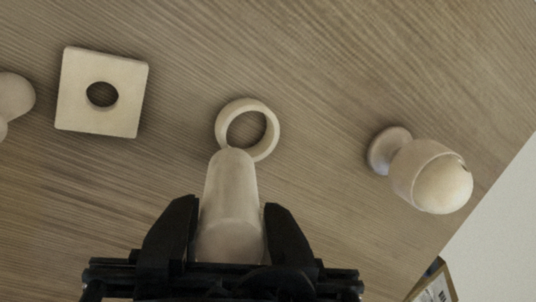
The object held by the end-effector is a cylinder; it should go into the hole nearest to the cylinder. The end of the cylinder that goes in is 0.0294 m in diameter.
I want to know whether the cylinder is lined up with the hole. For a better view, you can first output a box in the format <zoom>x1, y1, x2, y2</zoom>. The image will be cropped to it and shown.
<zoom>140, 40, 390, 290</zoom>
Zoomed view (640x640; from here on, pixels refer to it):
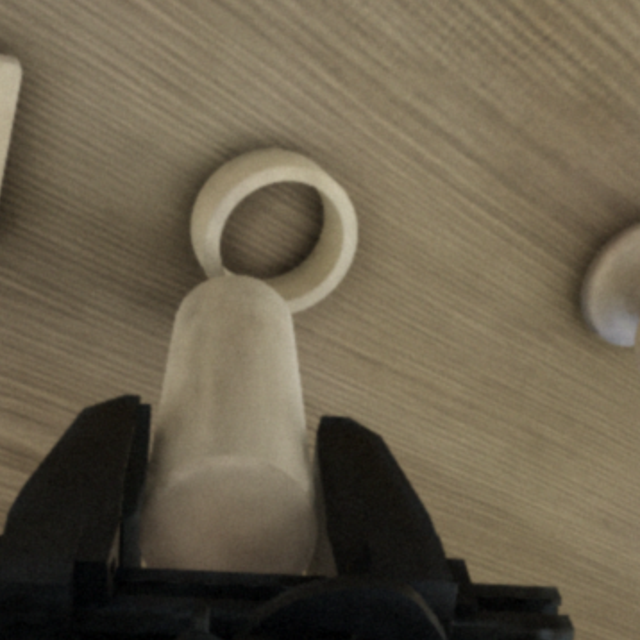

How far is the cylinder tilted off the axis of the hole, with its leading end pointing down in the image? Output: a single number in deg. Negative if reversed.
5.2

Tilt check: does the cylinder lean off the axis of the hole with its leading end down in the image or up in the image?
down

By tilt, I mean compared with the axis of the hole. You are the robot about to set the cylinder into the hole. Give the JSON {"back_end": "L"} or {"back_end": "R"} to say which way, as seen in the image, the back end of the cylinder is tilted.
{"back_end": "L"}

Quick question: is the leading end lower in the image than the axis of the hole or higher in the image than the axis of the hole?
lower

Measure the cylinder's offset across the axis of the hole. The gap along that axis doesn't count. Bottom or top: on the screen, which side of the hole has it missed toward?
bottom
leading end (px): (233, 328)
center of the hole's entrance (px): (282, 243)
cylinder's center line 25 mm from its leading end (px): (232, 370)
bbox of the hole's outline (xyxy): [219, 182, 343, 302]
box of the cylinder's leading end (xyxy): [174, 273, 292, 382]
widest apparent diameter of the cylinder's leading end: 118 px
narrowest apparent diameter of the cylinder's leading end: 109 px
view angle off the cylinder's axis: 22.0°
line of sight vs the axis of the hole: 27.5°
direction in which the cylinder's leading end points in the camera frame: [-0.08, -0.33, 0.94]
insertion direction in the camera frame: [-0.33, -0.39, 0.86]
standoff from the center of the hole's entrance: 8 mm
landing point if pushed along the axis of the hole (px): (225, 314)
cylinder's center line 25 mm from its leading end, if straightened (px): (261, 376)
